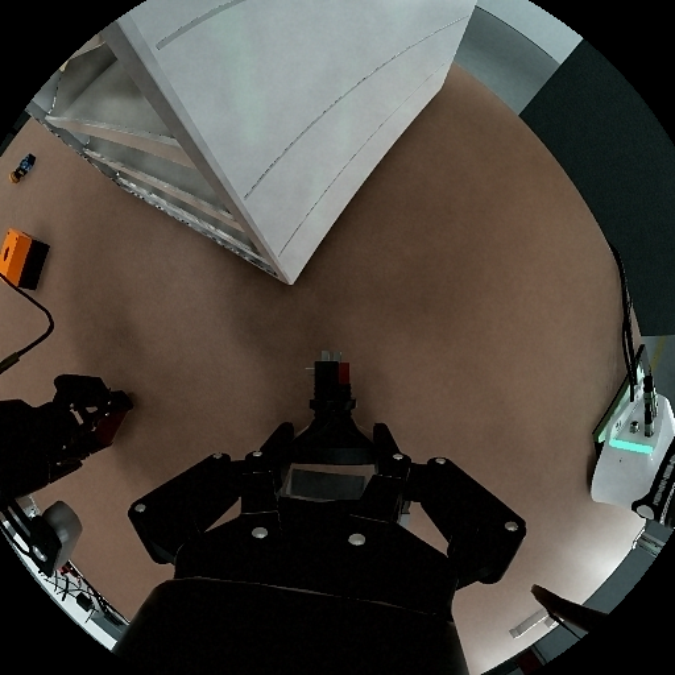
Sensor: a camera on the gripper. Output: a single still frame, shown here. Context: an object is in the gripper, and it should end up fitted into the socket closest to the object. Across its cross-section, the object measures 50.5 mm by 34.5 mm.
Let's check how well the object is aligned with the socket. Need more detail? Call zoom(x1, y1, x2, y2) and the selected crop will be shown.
zoom(200, 300, 420, 520)
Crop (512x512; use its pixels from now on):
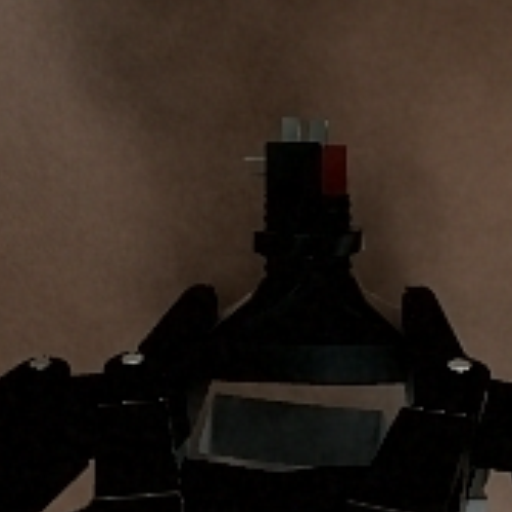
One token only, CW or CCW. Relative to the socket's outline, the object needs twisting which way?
CCW
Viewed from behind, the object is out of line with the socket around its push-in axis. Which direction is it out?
Clockwise
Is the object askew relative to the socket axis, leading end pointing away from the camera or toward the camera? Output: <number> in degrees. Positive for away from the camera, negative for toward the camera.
-4
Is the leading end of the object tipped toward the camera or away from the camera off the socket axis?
Toward
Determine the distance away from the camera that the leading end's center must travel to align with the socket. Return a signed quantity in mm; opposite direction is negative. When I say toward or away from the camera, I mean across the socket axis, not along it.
0.0
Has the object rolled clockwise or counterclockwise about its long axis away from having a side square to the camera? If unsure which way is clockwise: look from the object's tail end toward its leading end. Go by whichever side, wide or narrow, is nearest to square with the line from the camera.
Clockwise
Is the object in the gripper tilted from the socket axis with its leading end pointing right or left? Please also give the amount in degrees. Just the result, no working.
8° right
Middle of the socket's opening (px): (299, 431)
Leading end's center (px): (309, 362)
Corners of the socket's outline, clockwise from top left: (214, 392), (383, 410), (401, 472), (197, 452)
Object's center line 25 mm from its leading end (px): (308, 271)
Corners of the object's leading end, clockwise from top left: (228, 340), (400, 342), (410, 384), (200, 380)
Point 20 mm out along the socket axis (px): (308, 368)
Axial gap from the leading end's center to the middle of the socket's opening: 21.9 mm
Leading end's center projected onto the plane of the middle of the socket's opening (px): (299, 431)
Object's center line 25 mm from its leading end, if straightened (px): (321, 273)
